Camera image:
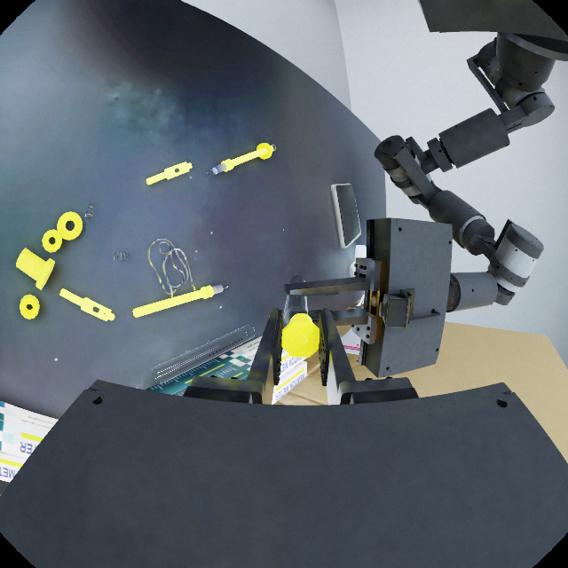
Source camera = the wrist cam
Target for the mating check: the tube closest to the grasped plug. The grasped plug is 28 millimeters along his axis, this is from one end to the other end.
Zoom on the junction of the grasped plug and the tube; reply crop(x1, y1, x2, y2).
crop(260, 270, 360, 370)
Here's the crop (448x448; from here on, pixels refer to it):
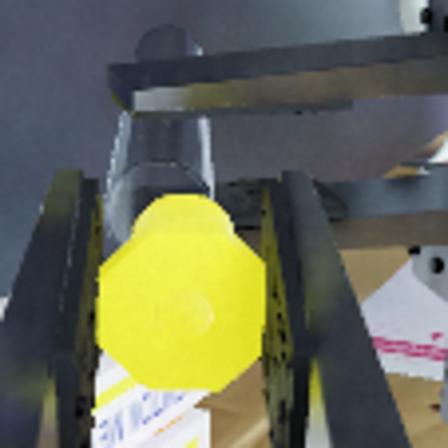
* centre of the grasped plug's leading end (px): x=183, y=241
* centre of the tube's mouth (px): x=158, y=212
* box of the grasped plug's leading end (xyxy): [132, 193, 234, 288]
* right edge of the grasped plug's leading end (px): x=234, y=242
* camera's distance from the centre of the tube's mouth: 19.5 cm
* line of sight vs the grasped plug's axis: 20°
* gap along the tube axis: 14.7 mm
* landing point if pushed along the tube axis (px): x=183, y=212
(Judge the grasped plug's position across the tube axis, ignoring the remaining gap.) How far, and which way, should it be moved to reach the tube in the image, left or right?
4.1 mm left
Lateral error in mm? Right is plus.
4.1 mm
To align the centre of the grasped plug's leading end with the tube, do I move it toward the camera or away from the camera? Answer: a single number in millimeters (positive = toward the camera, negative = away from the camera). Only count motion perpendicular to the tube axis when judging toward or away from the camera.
-0.2
